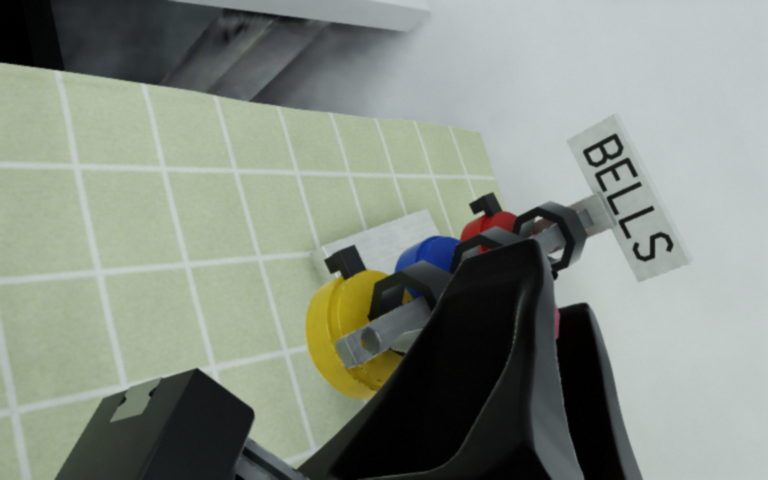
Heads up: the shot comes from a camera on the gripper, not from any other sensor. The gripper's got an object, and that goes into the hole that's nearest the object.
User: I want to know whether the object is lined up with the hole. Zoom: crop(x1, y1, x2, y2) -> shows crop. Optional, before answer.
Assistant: crop(350, 320, 450, 420)
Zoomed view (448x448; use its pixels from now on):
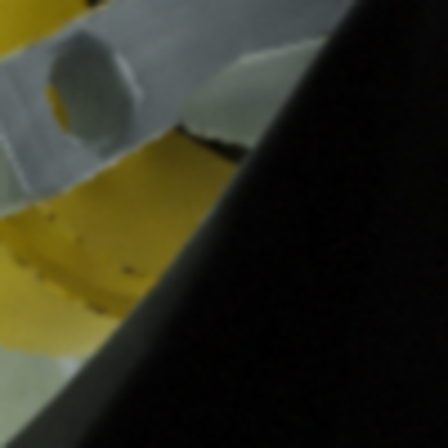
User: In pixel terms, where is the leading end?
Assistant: [189, 115]
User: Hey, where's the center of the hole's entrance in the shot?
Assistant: [93, 93]
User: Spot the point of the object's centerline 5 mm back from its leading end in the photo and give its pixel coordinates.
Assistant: [247, 102]
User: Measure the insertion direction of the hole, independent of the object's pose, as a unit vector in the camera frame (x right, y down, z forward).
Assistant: [-0.66, 0.37, 0.65]
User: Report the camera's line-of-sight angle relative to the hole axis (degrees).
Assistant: 45°
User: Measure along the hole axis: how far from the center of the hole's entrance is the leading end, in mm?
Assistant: 9 mm
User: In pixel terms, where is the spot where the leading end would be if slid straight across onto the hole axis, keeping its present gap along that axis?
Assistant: [189, 53]
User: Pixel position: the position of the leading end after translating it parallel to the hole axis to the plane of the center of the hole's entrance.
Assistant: [92, 153]
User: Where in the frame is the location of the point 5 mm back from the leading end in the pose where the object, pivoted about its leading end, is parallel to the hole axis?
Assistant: [244, 93]
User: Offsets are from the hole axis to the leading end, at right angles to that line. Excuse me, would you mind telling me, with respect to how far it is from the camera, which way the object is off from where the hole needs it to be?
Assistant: Too near the camera
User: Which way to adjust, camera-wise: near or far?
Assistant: Far.
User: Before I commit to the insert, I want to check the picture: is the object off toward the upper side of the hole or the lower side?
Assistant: It's off toward the lower side in the picture.
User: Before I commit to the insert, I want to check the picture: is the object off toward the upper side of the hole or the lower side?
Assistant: It's off toward the lower side in the picture.
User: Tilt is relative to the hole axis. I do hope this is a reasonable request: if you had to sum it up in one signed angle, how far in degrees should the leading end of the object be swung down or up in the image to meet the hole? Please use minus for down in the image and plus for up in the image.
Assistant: -6°
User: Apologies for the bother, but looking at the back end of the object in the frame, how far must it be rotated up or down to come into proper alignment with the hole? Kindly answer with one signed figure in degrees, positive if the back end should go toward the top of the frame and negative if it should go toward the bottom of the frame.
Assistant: +6°
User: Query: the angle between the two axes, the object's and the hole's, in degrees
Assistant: 6°
